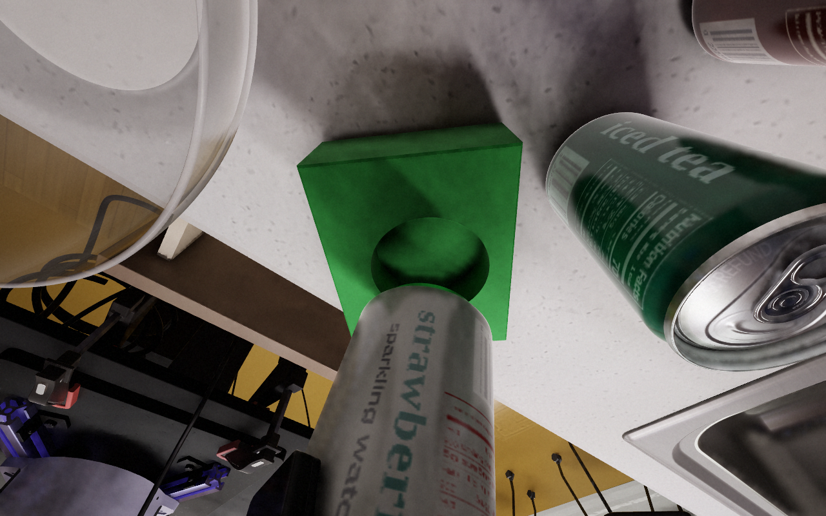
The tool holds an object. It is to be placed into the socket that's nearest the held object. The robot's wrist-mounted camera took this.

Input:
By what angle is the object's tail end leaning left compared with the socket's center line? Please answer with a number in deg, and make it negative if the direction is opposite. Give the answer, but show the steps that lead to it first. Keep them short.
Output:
Leading end at (426, 319)
50 mm back along its center line: (405, 436)
If it were straight, that would be at (428, 432)
The difference has a component of 23.5 px left
At about 3.07 px/mm, that's 23.5 / 3.07 = 7.7 mm
Its tail end leans asin(7.7 / 50) = 9° that way, so its leading end points right
Answer: 9
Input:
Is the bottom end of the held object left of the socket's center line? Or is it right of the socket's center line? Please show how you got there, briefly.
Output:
Leading end at (426, 319), socket at (429, 270)
Gap along the axis ≈ 23.4 mm
Pushed straight in, it lands at (426, 286)
Its miss has a component of 3.4 px left
Scale that way ≈ 1.98 px/mm
Offset = 3.4 / 1.98 = 1.7 mm
Answer: Left
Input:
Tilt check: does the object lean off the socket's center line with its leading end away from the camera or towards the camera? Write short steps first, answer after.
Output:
If it were straight, the object would be seen about 45° from end-on
It's seen about 51° from end-on
Its tail end leans 51 - 45 = 6° away from the camera, so its leading end points towards the camera
Answer: Towards
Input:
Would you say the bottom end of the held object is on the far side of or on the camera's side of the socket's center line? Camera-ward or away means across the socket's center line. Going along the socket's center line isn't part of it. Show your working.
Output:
Leading end at (426, 319), socket at (429, 270)
Gap along the axis ≈ 23.4 mm
Pushed straight in, it lands at (426, 286)
Its miss has a component of 16.1 px away from the camera
Scale that way ≈ 1.56 px/mm
Offset = 16.1 / 1.56 = 10.3 mm
Answer: Far side
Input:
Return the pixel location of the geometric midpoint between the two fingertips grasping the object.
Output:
(386, 495)
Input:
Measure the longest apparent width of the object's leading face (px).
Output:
105 px
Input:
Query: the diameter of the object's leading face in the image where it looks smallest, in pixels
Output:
67 px
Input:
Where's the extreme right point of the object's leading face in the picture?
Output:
(480, 325)
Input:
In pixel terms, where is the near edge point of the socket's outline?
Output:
(428, 217)
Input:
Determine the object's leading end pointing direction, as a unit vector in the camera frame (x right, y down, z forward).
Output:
[0.18, -0.62, 0.76]
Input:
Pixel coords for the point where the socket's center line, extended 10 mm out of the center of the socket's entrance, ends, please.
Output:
(430, 283)
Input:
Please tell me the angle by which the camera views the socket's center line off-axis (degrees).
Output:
36°
